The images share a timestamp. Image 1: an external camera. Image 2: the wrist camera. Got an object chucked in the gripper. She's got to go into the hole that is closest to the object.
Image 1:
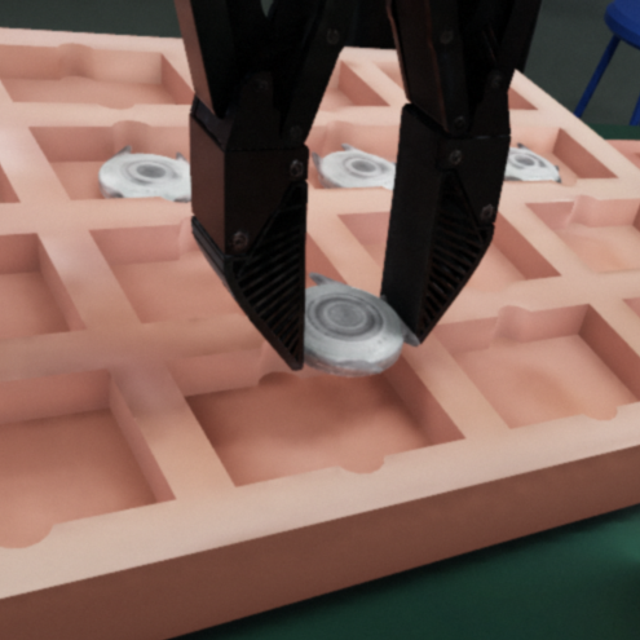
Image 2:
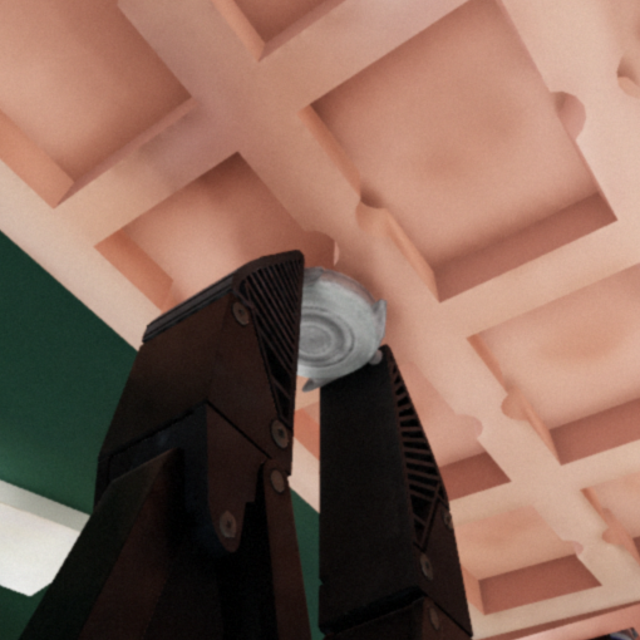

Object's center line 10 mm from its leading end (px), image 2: (311, 338)
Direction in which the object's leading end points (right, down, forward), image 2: [0.10, -0.51, 0.86]
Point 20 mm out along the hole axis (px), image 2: (233, 330)
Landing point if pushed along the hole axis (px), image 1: (337, 361)
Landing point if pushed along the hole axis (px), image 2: (317, 293)
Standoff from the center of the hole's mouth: 9.7 mm
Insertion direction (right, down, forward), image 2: [0.03, -0.49, 0.87]
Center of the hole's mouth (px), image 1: (317, 401)
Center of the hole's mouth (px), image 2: (243, 286)

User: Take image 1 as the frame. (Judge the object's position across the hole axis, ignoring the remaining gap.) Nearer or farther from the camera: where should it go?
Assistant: nearer

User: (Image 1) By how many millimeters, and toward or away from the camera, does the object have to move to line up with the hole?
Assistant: 24.0 mm toward the camera.

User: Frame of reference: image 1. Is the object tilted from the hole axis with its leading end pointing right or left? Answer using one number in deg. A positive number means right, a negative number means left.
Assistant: -1
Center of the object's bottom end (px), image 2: (315, 314)

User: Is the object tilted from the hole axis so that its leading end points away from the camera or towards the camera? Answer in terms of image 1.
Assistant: Away

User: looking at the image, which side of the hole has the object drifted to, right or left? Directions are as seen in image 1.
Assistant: right

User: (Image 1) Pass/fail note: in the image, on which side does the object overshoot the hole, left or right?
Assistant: Right
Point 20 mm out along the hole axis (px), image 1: (324, 353)
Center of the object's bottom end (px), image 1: (341, 339)
